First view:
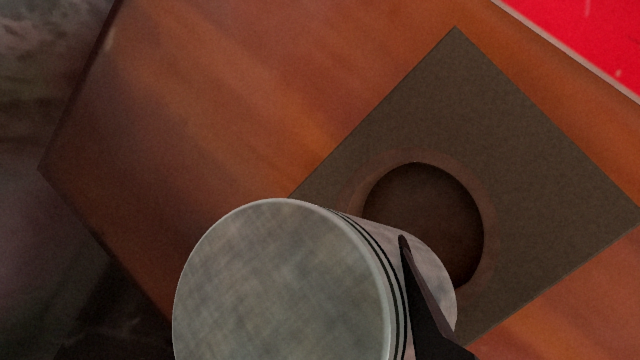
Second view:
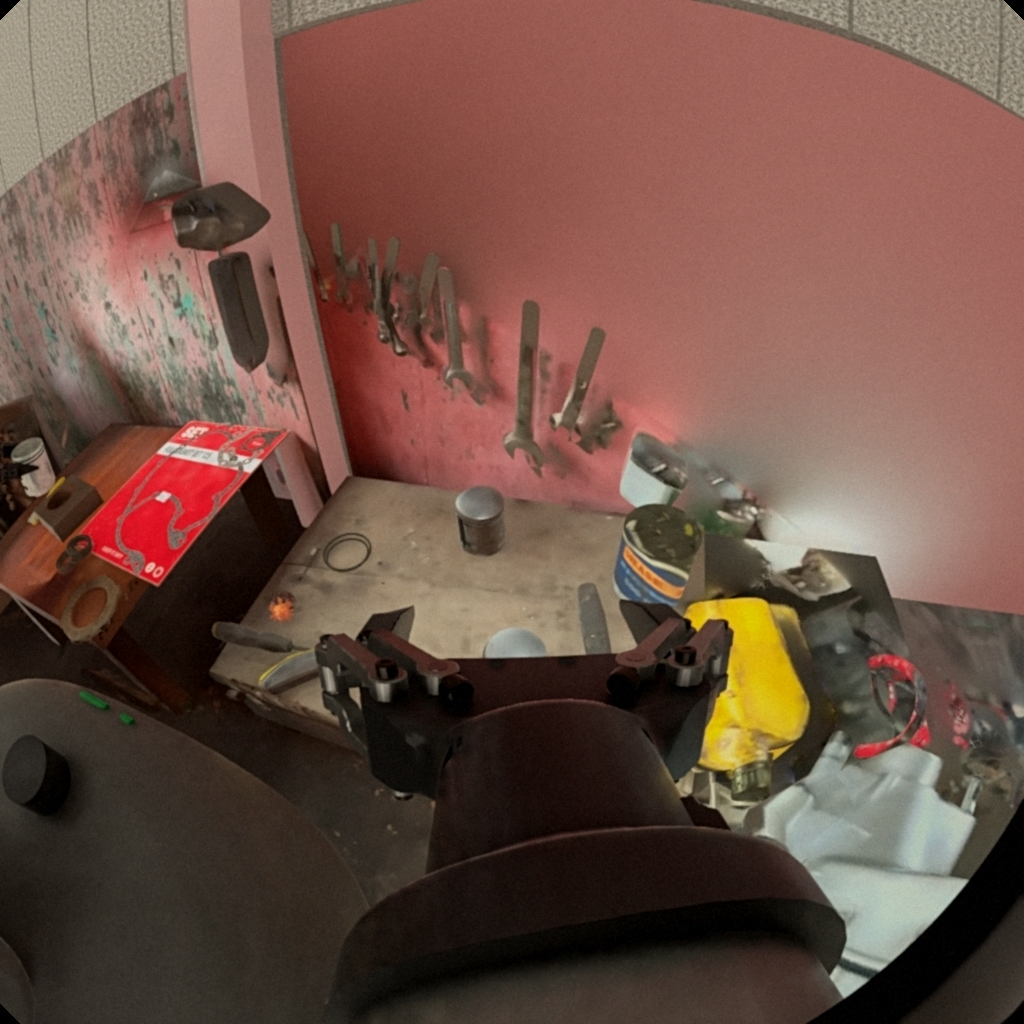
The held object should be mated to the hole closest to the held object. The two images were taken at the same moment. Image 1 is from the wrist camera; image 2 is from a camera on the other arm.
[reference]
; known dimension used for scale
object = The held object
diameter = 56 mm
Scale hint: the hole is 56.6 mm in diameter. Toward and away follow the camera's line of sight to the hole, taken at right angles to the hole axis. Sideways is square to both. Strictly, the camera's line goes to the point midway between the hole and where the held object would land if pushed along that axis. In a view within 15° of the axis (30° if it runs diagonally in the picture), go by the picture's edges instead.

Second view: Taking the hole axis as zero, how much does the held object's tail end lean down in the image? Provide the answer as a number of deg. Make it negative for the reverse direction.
-9
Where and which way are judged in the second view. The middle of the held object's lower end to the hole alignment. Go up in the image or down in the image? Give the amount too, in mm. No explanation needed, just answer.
16.5 mm up
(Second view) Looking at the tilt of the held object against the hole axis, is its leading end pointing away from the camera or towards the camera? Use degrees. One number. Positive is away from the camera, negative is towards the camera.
8
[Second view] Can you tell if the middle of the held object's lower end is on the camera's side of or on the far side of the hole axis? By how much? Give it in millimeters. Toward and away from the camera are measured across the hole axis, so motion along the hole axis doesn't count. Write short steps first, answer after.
The second view: leading end at (41, 485), hole at (60, 497)
The first view: leading end at (373, 307), hole at (409, 233)
Let g be the gap along the axis, d the offset away from the second view's camera, and s the offset downward in the second view
s ≈ 16.5 mm
In the second view it looks 34.9 mm out along the axis: 0.92 g + 0.38 d = 34.9
In the first view it looks 21.1 mm out along the axis: 0.33 g + 0.93 d - 0.16 s = 21.1
Solving: g = 32.1 mm, d = 14.1 mm
So: 14.1 mm to the far side
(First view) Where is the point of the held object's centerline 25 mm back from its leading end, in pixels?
(345, 311)
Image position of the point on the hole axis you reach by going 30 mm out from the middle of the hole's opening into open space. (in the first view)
(382, 244)
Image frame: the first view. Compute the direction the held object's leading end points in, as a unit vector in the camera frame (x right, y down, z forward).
[0.43, 0.17, 0.89]
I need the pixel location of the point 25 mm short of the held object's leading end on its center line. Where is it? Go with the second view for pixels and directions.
(35, 472)
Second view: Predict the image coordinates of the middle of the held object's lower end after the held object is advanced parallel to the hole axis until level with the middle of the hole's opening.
(50, 501)
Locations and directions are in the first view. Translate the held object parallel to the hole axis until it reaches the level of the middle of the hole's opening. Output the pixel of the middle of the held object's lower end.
(404, 286)
